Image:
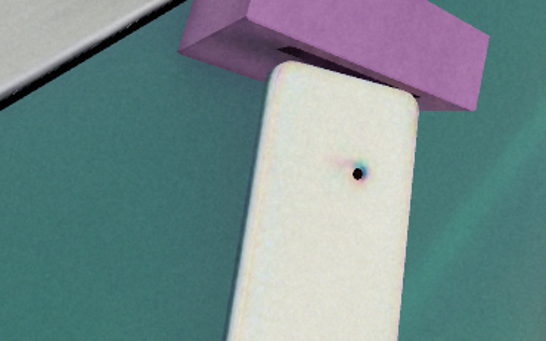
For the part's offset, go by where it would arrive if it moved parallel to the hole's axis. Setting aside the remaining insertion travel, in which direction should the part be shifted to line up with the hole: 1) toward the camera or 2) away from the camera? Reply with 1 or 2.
2
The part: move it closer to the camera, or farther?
Farther
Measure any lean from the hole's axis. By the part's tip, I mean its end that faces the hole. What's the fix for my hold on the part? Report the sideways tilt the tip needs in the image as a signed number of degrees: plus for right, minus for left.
6.0°
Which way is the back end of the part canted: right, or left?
It's canted right.
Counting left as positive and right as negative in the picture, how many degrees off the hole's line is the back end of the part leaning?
-6.0°
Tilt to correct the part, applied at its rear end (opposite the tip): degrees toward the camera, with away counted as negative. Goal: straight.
-2.2°
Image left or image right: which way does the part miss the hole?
Image left
